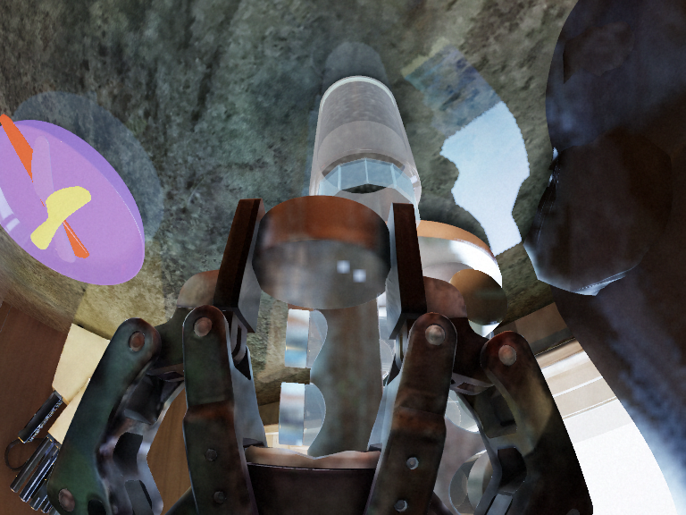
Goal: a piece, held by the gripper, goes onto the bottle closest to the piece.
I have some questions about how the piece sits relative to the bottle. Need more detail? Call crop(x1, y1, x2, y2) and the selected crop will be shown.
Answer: crop(170, 30, 510, 370)
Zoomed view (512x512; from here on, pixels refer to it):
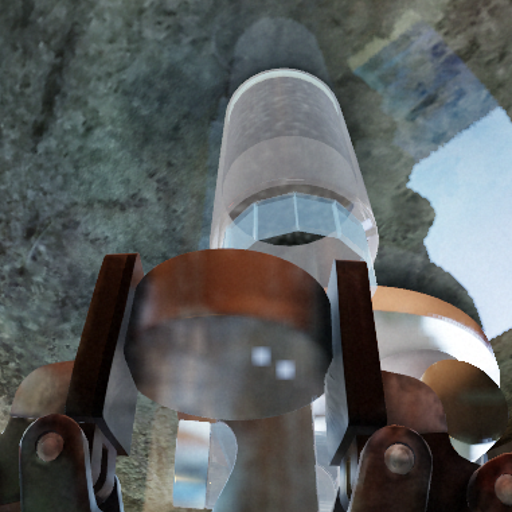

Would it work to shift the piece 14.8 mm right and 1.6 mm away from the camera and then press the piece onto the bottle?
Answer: No. Swing the piece's rear end 6° toward the camera, pivoting on its leading end. Then make that move, and slide it straight on.
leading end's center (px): (231, 314)
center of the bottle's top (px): (297, 289)
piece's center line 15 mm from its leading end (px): (227, 376)
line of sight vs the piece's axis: 54°
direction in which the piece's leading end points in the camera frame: [0.02, -0.84, 0.54]
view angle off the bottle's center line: 45°
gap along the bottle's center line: 9.0 mm
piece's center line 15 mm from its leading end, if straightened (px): (228, 372)
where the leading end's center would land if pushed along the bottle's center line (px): (232, 285)
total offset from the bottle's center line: 14.9 mm
